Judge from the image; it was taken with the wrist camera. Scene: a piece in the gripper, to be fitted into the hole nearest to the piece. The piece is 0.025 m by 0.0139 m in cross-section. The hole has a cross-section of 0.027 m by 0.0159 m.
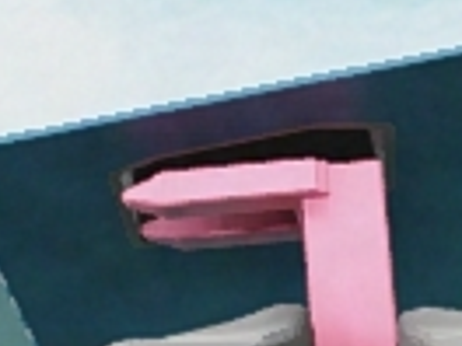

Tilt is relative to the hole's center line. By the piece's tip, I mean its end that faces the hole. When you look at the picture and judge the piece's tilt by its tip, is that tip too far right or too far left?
The tip is too far right.
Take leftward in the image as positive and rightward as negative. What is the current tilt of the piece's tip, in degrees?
-8°
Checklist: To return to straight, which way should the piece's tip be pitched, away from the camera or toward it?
The tip should be pitched 12° away from the camera.
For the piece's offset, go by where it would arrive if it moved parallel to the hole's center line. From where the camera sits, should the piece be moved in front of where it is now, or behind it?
behind
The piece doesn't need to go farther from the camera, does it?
Yes, it does.
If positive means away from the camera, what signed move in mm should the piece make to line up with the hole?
+5 mm
